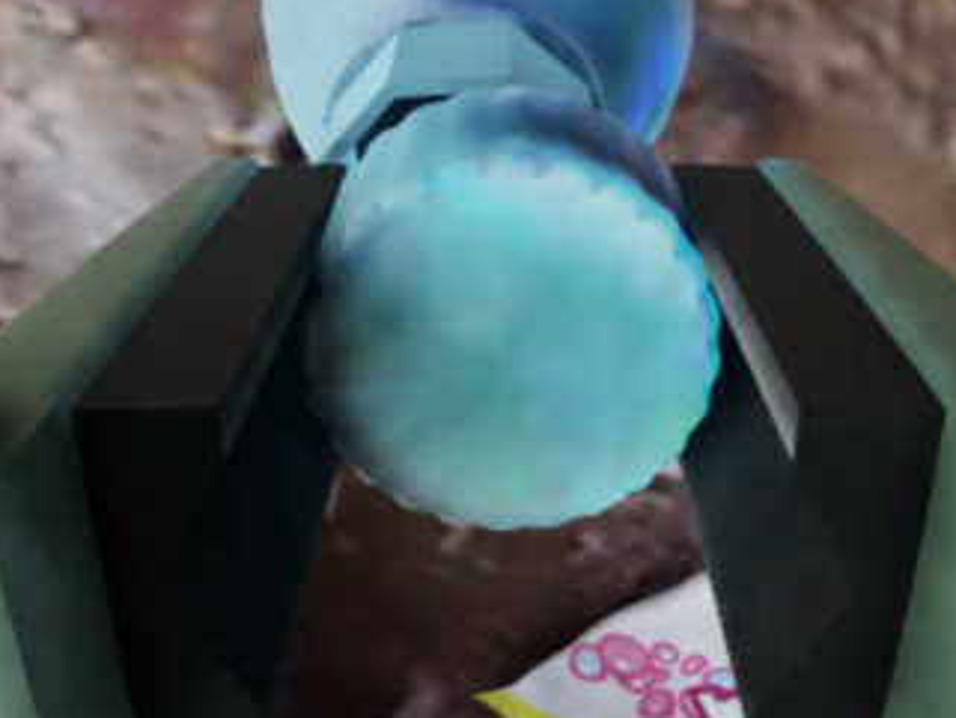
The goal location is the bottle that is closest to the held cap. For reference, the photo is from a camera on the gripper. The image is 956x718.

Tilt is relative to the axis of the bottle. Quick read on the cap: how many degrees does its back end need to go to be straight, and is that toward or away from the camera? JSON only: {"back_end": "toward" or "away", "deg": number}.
{"back_end": "away", "deg": 5}
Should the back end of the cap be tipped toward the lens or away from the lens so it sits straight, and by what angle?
Away from the lens, 5°
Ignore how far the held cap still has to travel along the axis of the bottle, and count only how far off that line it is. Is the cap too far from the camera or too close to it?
Too far from the camera, by 2.9 mm.
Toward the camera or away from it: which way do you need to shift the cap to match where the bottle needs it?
Toward
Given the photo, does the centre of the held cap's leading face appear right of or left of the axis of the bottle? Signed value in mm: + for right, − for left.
+4.4
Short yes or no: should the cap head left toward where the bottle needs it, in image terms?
Yes
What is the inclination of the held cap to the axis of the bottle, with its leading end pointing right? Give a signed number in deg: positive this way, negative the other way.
0
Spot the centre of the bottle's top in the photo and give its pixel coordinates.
[460, 210]
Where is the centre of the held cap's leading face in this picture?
[510, 260]
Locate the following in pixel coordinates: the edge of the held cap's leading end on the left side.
[326, 256]
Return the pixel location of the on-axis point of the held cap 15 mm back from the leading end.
[510, 336]
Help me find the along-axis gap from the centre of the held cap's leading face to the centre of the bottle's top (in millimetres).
3.5 mm
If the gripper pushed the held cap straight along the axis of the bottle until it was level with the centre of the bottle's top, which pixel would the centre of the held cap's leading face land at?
[509, 241]
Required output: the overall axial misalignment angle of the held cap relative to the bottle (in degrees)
5°
